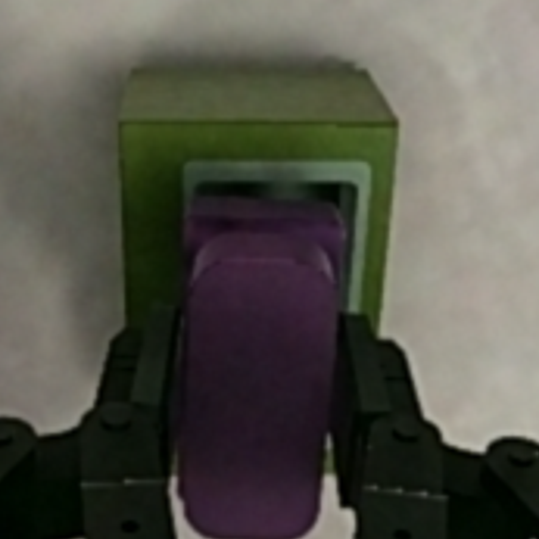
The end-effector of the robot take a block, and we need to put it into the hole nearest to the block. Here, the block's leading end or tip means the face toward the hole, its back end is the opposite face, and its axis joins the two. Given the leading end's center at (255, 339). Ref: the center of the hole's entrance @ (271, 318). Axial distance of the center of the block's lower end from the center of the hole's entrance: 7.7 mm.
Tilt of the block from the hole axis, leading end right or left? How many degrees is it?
1° right
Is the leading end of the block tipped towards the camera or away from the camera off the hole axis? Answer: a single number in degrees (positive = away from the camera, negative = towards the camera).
11
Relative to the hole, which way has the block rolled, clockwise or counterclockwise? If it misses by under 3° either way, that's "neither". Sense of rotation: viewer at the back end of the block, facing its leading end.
neither
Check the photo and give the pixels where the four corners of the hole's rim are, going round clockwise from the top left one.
(194, 181), (359, 181), (336, 434), (193, 436)
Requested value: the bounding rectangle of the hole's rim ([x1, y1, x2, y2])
[193, 181, 359, 436]
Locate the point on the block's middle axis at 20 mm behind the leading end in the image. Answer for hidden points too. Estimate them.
(256, 375)
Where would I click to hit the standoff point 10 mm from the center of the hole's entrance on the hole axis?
(274, 342)
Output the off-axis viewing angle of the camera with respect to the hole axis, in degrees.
31
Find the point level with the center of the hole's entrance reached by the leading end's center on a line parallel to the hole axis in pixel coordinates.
(253, 320)
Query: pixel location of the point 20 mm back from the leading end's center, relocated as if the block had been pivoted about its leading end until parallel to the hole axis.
(261, 391)
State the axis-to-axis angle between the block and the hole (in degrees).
11
